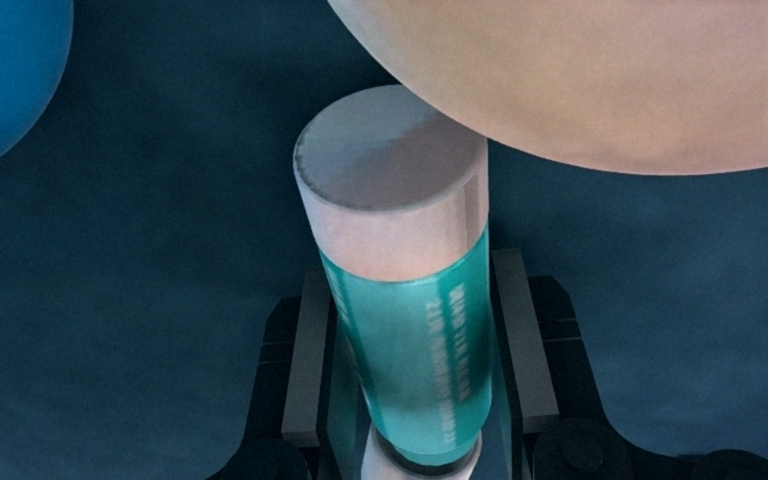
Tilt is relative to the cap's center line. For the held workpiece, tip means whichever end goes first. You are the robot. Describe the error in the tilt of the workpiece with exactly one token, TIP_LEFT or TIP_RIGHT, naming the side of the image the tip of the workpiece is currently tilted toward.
TIP_RIGHT
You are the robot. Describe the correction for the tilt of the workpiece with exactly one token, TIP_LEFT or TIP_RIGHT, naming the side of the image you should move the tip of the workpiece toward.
TIP_LEFT
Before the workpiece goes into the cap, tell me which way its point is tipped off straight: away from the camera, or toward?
Away
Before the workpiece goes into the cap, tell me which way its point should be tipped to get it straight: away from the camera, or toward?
Toward
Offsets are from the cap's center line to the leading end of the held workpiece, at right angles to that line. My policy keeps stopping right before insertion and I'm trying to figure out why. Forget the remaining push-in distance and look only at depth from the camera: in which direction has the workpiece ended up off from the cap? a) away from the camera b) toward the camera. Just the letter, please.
b
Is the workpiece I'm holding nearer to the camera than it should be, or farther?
It's nearer than it should be.
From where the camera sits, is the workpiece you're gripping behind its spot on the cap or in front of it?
In front
